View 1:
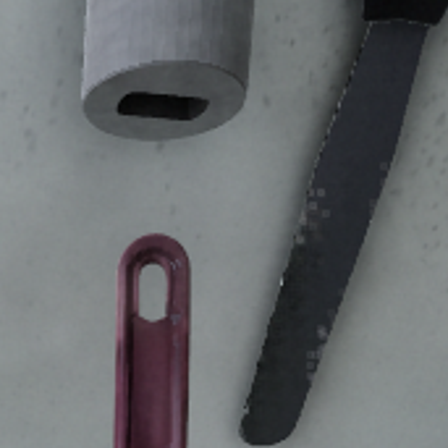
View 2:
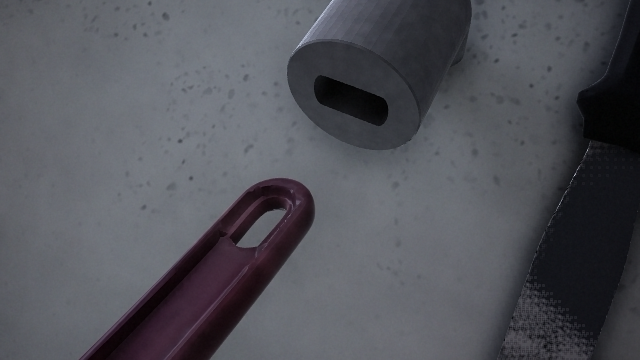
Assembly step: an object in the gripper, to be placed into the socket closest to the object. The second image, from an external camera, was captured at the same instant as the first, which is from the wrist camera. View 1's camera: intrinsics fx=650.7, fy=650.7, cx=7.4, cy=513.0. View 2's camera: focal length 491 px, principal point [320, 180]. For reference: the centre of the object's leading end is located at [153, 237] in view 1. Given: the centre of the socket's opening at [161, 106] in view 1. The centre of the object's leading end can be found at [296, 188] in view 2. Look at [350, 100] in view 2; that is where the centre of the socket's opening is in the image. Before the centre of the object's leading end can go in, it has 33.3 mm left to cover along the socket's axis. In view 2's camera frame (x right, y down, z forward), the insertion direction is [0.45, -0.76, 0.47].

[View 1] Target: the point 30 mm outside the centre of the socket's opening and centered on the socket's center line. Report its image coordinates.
[153, 225]
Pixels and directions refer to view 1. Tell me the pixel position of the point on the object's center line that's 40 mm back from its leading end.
[152, 377]
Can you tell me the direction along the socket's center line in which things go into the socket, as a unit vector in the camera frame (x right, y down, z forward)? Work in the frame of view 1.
[0.04, -0.99, -0.14]
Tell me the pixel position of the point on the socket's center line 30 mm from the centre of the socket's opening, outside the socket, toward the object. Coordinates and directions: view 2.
[301, 179]
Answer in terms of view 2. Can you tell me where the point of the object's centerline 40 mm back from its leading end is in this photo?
[198, 302]
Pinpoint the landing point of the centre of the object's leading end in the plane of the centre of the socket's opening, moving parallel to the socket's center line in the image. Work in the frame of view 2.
[350, 100]
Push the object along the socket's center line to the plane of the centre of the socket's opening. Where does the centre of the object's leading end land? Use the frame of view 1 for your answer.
[162, 106]
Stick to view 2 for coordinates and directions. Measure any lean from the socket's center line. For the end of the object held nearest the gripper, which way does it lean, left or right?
left
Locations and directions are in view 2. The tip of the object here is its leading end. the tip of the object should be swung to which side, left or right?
left
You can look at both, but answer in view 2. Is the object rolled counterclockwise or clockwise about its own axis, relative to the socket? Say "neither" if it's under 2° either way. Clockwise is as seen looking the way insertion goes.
counterclockwise
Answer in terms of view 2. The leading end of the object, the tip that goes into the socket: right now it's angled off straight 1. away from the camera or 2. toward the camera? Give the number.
1
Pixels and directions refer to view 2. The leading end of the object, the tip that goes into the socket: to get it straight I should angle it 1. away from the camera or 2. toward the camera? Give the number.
2
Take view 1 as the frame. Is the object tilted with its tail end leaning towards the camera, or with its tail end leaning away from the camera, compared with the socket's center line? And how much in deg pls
towards, 16°
